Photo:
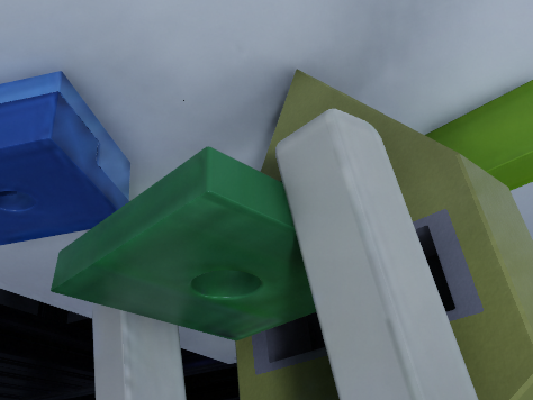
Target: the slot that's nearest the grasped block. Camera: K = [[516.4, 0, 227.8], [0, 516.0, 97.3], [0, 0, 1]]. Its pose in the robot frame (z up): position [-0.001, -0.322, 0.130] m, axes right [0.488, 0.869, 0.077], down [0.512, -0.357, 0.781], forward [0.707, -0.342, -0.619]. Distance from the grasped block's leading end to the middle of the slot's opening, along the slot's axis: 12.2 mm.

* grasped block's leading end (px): (307, 277)
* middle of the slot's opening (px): (343, 298)
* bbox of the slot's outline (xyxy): [261, 224, 456, 363]
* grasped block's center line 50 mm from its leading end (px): (159, 220)
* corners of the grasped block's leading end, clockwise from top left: (235, 275), (389, 202), (408, 279), (236, 341)
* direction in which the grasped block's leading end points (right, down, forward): [0.75, 0.43, 0.50]
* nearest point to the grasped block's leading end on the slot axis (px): (316, 291)
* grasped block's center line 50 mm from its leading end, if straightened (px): (163, 235)
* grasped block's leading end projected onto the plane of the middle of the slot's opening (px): (334, 284)
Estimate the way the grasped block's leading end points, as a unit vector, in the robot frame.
[0.94, 0.33, 0.09]
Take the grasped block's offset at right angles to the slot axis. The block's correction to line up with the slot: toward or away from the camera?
Toward
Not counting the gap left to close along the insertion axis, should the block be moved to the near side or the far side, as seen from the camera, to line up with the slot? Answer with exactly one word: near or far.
near
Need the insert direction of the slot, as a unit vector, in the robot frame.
[0.96, 0.29, 0.00]
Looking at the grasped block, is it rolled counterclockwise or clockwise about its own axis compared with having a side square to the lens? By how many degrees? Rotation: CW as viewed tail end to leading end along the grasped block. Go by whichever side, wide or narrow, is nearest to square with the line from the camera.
counterclockwise, 32.7 degrees
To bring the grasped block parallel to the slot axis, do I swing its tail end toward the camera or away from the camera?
toward
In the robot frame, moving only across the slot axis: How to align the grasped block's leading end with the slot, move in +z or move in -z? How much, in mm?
+z, 4 mm
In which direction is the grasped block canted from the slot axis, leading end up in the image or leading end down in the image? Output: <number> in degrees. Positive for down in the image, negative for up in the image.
3.4
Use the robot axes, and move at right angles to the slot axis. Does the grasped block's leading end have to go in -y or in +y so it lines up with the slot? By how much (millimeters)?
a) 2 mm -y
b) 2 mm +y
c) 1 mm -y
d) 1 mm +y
b
